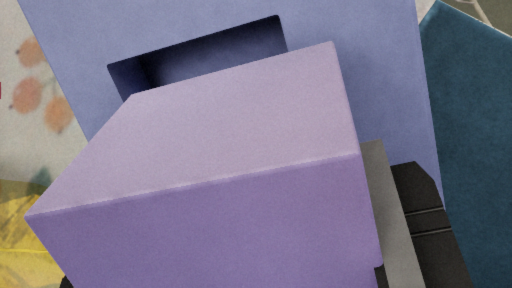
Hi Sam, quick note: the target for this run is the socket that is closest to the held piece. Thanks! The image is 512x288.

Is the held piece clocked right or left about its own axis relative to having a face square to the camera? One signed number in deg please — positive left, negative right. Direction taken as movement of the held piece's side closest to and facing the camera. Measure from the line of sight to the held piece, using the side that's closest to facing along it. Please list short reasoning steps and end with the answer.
Across its leading end, its midline runs from [169, 175] to [353, 135]
Square to the camera, that would run from [161, 141] to [352, 171]
So it's rolled about 25° left
=> 25

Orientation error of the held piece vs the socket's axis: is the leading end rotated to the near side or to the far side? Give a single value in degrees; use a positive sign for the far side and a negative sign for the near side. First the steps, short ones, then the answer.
If it were straight, the held piece would be seen about 27° from end-on
It's seen about 32° from end-on
Its rear end leans 32 - 27 = 5° to the far side, so its leading end points to the near side
=> -5

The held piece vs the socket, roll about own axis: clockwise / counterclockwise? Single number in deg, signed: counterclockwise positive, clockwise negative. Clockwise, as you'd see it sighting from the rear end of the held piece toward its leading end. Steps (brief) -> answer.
Across its leading end, its midline runs from [169, 175] to [353, 135]
Matched to the socket, that would run from [169, 175] to [353, 134]
So it's rolled about 0°
=> 0
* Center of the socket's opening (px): [217, 122]
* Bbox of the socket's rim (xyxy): [106, 13, 322, 208]
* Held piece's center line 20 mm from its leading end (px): [249, 201]
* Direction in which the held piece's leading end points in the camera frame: [0.08, -0.49, 0.87]
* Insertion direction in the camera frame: [0.09, -0.43, 0.90]

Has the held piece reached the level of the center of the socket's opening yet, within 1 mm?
No
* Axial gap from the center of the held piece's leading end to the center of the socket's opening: 18.4 mm
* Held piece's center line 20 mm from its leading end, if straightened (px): [249, 195]
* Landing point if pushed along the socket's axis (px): [262, 129]
